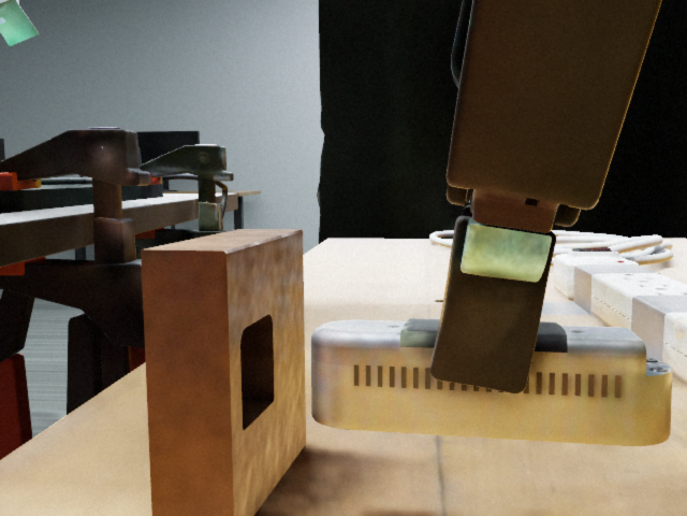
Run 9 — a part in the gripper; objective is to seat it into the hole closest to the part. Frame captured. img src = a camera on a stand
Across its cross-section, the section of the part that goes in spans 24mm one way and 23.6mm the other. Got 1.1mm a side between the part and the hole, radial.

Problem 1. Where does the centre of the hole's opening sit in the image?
[258, 368]
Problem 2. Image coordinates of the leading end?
[312, 370]
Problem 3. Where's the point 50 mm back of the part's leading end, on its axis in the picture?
[508, 379]
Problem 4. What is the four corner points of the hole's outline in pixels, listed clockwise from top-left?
[240, 331], [272, 311], [274, 400], [242, 432]
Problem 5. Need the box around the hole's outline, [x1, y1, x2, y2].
[240, 311, 274, 432]
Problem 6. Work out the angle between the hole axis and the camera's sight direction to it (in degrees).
70.9 degrees
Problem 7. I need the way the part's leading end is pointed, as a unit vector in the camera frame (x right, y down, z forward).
[-0.98, -0.01, 0.20]
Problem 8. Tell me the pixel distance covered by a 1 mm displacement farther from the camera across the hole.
1.2
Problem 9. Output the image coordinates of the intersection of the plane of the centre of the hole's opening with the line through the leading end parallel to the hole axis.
[255, 367]
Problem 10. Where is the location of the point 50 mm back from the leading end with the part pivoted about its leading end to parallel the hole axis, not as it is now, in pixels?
[508, 381]
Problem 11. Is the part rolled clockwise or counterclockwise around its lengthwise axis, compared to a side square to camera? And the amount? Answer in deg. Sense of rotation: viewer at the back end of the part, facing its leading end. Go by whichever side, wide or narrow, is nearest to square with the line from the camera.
counterclockwise, 14.2 degrees
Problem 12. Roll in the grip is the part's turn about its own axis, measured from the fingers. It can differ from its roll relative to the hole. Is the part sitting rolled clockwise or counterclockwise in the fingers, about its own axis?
clockwise
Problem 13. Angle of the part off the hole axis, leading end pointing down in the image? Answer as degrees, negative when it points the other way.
0.6
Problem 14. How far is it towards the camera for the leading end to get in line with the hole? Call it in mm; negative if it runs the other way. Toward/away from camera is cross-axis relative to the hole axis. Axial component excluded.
-2.6
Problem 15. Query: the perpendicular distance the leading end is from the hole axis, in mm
2.6 mm
